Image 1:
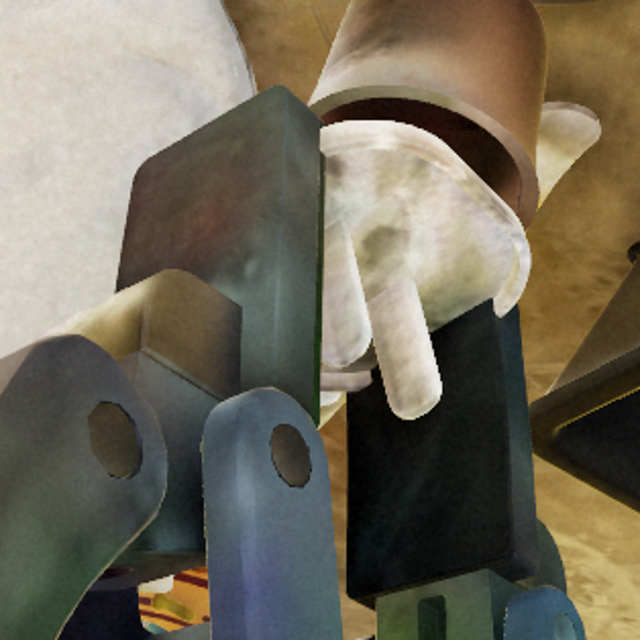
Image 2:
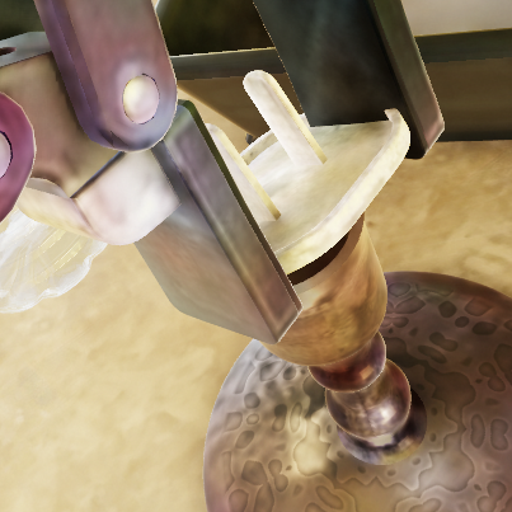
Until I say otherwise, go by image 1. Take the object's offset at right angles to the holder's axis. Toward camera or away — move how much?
5 mm toward the camera.
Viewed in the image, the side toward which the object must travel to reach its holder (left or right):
Right
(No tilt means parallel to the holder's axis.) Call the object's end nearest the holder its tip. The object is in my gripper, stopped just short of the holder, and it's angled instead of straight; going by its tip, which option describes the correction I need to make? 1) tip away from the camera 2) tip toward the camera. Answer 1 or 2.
2
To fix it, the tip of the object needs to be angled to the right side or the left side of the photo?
It needs to be angled to the right side.
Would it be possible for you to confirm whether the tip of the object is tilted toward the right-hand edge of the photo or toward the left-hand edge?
It is tilted toward the left-hand edge.
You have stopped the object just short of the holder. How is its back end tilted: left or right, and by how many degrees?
Right, 21°
